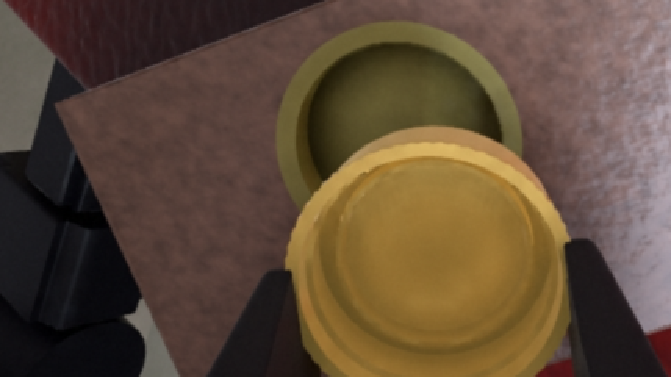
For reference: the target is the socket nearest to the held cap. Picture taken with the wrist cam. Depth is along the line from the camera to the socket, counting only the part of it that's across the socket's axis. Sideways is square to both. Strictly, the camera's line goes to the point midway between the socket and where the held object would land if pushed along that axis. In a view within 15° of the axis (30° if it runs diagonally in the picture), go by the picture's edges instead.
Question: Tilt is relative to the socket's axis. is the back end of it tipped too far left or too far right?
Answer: right
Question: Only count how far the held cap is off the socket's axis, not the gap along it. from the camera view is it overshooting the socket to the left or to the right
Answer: to the right
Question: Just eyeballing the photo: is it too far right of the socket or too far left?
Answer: It's too far right.
